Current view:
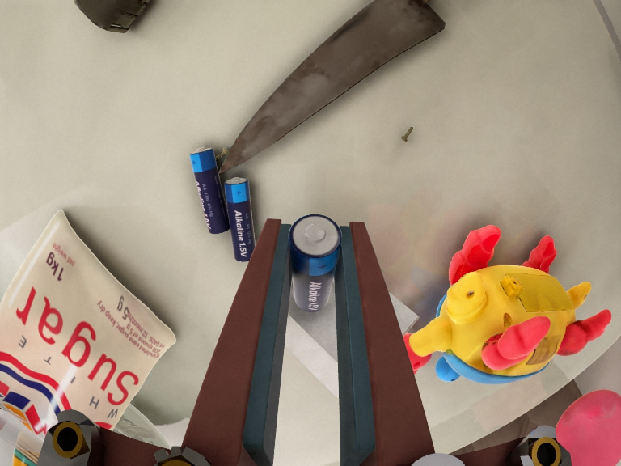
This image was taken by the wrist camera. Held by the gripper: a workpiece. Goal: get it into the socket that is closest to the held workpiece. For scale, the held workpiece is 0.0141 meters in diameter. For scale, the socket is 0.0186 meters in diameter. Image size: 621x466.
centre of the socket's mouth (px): (313, 288)
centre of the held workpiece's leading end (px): (311, 296)
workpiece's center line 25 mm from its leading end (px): (313, 271)
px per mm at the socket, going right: 2.3
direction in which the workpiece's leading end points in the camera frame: [-0.02, 0.52, 0.86]
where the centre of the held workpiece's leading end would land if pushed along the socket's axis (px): (311, 299)

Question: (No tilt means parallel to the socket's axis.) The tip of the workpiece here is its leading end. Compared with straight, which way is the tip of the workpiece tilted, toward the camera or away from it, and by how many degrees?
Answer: Away from the camera, 9°

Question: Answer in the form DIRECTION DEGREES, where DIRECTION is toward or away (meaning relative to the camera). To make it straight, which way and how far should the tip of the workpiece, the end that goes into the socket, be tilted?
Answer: toward 9

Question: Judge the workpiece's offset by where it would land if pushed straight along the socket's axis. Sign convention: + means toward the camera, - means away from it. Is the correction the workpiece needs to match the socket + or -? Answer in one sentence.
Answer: The correction is -.

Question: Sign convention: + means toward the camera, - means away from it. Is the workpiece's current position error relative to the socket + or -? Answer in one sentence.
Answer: The error is +.
